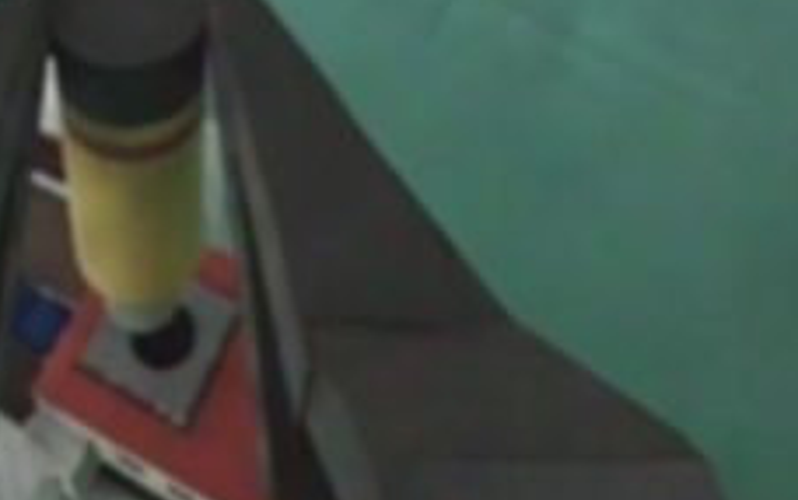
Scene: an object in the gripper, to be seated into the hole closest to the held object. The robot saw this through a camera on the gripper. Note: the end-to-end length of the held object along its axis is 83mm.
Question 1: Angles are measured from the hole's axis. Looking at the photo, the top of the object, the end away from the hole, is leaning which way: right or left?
right
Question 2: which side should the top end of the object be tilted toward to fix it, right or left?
left
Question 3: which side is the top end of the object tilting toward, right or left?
right
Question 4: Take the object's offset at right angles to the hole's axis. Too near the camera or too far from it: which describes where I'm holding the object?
Too near the camera.
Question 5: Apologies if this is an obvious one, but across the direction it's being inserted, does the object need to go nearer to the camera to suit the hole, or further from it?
further
